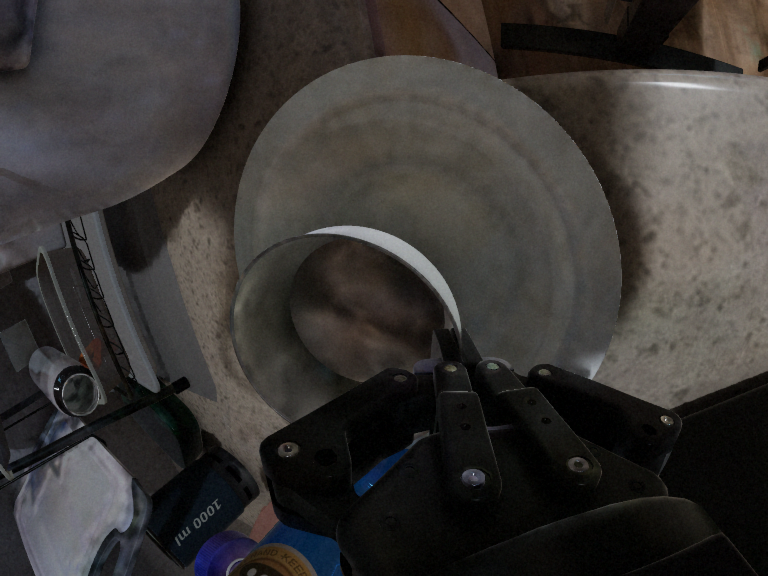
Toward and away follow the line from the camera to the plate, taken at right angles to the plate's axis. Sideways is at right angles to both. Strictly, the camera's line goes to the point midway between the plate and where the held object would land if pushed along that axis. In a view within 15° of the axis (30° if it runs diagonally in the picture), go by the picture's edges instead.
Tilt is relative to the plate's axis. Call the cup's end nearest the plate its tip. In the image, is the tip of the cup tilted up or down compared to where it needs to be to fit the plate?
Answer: up

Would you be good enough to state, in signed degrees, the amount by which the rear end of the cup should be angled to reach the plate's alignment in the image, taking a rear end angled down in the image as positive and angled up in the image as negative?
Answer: -8°

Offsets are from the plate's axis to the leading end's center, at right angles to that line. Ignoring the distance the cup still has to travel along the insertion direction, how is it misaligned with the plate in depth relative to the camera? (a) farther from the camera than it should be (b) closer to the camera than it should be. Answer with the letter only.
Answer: a

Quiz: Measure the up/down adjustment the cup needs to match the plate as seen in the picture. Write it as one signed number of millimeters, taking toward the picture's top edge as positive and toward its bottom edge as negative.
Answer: +4 mm

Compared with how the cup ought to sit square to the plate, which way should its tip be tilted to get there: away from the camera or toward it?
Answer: Toward it

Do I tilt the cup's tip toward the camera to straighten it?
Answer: Yes.

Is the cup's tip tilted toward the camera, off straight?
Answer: No.
